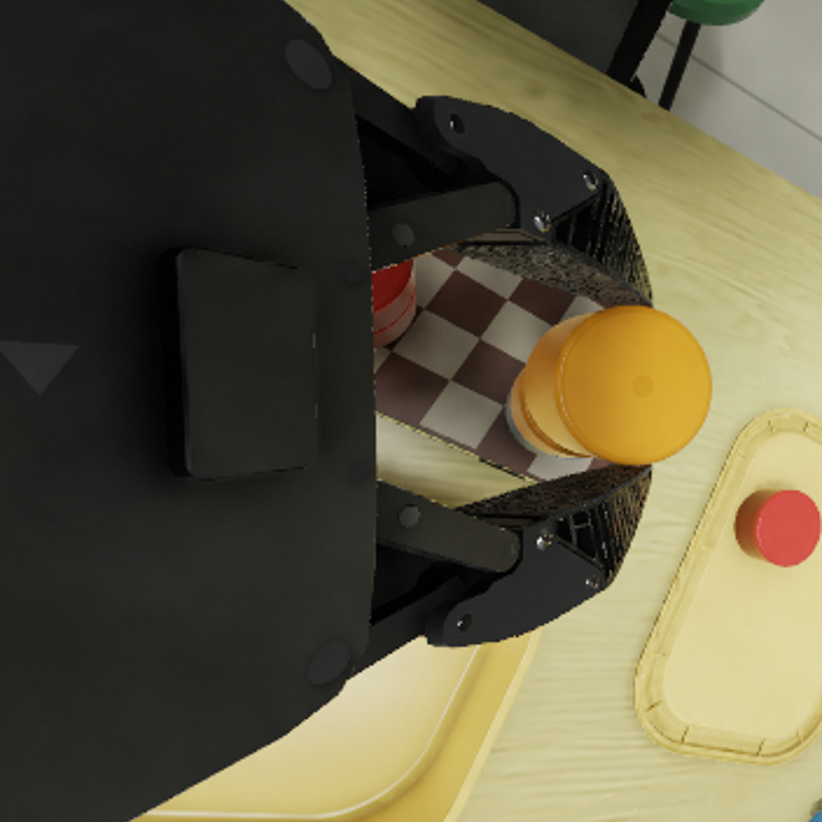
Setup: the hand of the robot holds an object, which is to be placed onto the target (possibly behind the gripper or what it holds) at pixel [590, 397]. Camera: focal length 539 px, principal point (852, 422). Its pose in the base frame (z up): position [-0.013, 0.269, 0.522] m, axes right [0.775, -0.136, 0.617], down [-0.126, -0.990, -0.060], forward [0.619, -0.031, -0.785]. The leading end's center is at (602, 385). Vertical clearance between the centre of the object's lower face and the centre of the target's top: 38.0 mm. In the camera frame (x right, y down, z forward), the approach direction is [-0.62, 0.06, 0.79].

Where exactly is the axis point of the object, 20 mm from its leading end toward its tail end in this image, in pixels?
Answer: (622, 386)
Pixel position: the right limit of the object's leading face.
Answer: (668, 391)
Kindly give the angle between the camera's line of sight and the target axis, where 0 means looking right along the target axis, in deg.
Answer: 13.6
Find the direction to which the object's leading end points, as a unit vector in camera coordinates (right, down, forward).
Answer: [-0.70, -0.06, 0.71]
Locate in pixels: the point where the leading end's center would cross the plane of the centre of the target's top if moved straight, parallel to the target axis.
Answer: (580, 395)
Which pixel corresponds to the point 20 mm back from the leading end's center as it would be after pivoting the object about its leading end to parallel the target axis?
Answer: (616, 379)
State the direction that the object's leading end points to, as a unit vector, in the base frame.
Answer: [-0.10, 0.13, -0.99]
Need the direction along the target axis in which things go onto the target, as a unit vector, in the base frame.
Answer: [0.00, 0.00, -1.00]
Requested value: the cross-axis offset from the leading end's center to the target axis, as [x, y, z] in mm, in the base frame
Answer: [4.1, -1.1, 0.0]
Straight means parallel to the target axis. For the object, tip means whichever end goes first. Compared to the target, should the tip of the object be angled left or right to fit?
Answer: Right.
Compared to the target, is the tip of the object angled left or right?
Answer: Left.
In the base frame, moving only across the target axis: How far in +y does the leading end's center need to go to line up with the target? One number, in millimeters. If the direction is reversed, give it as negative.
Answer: -1
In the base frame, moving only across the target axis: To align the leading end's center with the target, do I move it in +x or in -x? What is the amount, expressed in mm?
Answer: 4 mm +x
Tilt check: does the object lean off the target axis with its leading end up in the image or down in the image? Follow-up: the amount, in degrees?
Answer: 6.3° up
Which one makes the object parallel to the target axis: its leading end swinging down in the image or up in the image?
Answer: down
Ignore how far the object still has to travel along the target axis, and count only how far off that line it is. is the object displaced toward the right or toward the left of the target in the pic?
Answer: toward the left
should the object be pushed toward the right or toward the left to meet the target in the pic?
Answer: toward the right
